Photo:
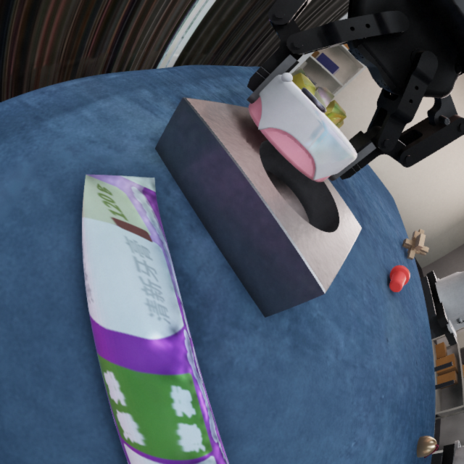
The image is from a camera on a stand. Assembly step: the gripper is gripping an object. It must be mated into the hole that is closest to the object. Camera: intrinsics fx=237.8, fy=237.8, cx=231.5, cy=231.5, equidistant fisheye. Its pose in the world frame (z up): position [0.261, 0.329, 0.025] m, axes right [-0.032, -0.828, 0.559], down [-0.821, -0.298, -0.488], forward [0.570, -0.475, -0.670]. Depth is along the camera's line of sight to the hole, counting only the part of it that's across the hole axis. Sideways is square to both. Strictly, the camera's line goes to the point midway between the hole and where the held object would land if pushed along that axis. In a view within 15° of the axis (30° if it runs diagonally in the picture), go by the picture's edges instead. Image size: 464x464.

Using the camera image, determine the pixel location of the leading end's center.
(287, 141)
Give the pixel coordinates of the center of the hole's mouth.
(303, 182)
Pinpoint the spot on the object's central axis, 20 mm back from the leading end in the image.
(309, 121)
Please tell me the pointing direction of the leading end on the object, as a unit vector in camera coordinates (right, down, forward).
[-0.62, 0.51, 0.60]
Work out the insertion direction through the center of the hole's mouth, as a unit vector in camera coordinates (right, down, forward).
[-0.56, 0.49, 0.67]
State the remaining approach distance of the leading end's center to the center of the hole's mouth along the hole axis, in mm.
7.9 mm
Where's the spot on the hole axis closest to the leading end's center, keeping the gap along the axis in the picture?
(312, 174)
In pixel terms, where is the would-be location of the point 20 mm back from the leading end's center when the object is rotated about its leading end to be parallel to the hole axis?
(308, 120)
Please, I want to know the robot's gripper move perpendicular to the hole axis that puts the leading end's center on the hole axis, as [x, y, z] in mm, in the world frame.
[-21.6, -16.3, 0.0]
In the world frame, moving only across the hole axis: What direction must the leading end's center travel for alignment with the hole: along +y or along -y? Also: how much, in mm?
16.3 mm -y
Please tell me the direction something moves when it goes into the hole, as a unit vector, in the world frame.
[0.00, 0.00, -1.00]
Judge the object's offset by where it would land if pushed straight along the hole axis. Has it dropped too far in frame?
No
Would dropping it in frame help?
Yes
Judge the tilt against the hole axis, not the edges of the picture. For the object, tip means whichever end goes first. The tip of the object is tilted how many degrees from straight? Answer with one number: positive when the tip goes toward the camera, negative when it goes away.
+5°
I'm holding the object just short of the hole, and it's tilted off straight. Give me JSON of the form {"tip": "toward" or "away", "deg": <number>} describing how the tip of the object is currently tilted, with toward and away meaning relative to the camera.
{"tip": "toward", "deg": 5}
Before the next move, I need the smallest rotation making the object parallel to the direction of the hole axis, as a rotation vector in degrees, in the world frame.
[-4, -3, 0]
